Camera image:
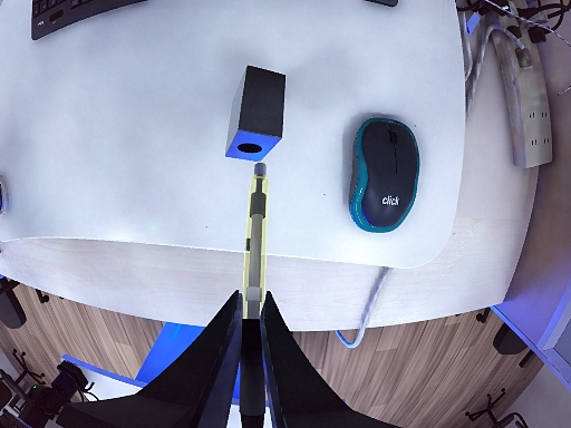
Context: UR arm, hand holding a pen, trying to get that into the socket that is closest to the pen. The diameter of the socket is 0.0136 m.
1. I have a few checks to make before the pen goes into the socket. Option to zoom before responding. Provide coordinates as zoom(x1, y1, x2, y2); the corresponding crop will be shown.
zoom(210, 120, 330, 240)
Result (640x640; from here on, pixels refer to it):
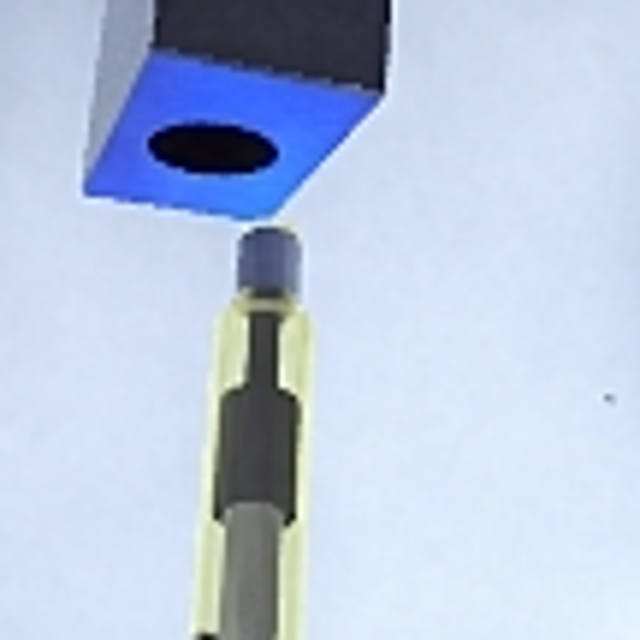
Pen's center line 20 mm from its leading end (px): (259, 407)
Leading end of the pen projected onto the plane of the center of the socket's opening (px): (277, 151)
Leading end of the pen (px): (271, 235)
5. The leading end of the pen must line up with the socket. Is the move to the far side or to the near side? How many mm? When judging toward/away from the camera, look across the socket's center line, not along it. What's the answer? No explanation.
1 mm to the far side
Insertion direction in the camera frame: [0.04, -0.99, 0.15]
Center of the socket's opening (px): (212, 150)
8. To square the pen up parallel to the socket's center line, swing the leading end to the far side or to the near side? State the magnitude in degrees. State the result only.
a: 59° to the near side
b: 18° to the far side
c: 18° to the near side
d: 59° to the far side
c
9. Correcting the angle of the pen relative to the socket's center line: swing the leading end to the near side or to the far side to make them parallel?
Near side
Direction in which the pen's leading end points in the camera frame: [0.00, -0.89, 0.45]
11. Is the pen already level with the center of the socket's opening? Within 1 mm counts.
No
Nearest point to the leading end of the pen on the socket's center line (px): (205, 234)
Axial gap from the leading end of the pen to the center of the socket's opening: 9 mm
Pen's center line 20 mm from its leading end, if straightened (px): (258, 431)
